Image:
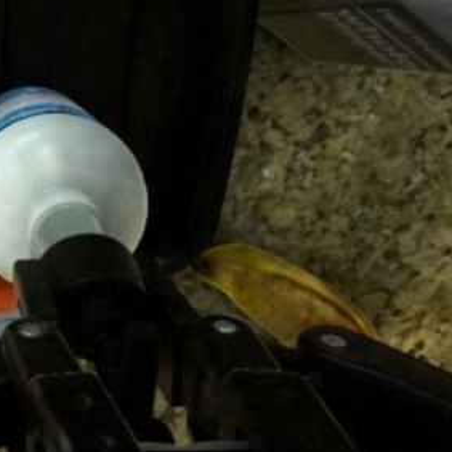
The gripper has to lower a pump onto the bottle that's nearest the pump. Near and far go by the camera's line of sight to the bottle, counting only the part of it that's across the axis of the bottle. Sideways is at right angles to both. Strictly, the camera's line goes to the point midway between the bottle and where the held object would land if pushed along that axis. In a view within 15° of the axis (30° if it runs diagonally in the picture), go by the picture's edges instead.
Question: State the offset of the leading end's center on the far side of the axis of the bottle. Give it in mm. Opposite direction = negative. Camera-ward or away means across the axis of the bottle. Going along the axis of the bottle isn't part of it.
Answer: 4
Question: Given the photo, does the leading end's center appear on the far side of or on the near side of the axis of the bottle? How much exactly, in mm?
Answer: 4 mm to the far side
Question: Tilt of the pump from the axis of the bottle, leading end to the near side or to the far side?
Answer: near side
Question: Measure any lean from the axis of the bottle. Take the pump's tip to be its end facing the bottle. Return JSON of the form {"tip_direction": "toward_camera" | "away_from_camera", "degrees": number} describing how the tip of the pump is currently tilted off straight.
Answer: {"tip_direction": "toward_camera", "degrees": 16}
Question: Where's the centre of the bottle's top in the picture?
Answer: (69, 239)
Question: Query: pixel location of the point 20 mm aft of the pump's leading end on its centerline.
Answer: (99, 325)
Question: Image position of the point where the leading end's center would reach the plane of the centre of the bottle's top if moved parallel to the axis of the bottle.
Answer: (74, 250)
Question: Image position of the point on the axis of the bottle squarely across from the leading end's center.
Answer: (79, 260)
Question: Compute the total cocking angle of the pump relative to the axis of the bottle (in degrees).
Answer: 17
